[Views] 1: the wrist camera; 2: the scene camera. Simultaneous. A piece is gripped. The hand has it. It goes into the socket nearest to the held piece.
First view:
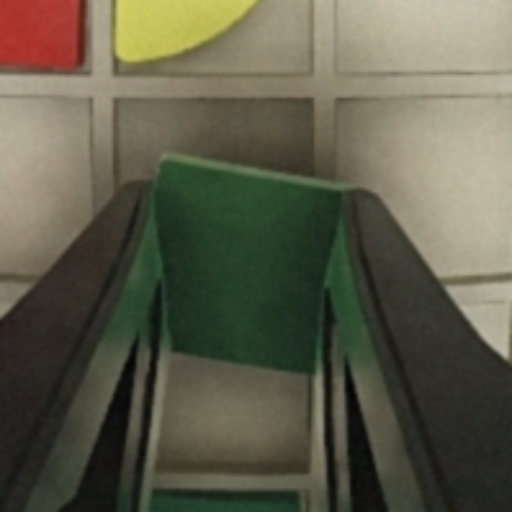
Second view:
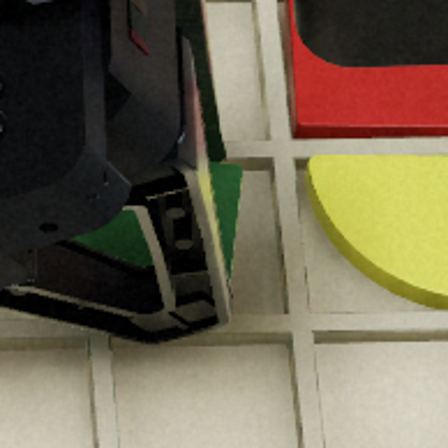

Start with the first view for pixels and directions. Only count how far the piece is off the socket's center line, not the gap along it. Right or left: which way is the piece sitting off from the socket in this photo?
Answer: right
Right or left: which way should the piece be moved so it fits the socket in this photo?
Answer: left
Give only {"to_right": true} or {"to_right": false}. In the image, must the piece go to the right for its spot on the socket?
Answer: {"to_right": false}
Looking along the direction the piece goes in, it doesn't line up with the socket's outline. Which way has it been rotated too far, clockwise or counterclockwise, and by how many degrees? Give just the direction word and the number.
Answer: clockwise 11
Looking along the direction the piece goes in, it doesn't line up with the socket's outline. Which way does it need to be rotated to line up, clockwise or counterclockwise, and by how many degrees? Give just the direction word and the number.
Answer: counterclockwise 11
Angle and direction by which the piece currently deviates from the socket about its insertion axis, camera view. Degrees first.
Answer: 11° clockwise
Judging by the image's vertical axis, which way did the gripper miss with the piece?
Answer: Down
